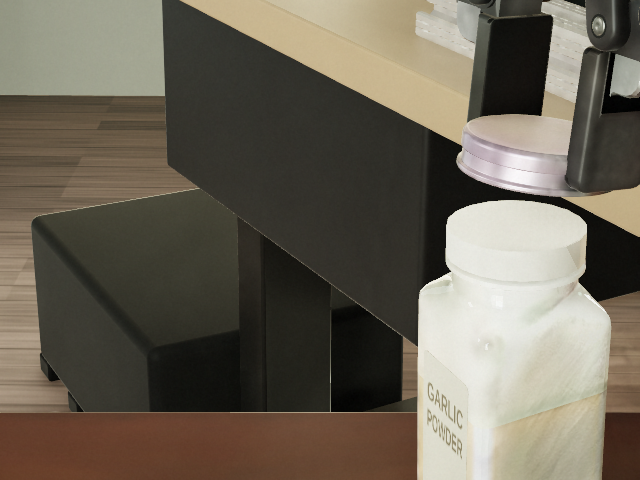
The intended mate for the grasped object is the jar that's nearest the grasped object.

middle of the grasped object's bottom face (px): (537, 172)
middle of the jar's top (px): (516, 224)
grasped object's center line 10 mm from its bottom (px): (542, 137)
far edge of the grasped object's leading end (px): (537, 151)
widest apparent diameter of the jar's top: 141 px
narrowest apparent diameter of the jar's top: 51 px
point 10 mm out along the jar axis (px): (518, 190)
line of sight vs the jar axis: 68 deg
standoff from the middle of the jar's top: 1.7 cm
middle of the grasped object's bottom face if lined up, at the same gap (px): (518, 168)

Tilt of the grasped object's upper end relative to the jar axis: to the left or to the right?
right

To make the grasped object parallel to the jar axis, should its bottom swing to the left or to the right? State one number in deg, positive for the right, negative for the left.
4

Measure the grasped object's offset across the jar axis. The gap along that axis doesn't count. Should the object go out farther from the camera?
Yes

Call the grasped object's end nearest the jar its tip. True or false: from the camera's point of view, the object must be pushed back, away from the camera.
True

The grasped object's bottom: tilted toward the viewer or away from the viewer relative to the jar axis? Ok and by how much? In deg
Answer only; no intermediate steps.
toward, 4 deg

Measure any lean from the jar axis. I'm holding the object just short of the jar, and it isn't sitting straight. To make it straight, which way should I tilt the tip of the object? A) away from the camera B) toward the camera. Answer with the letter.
A
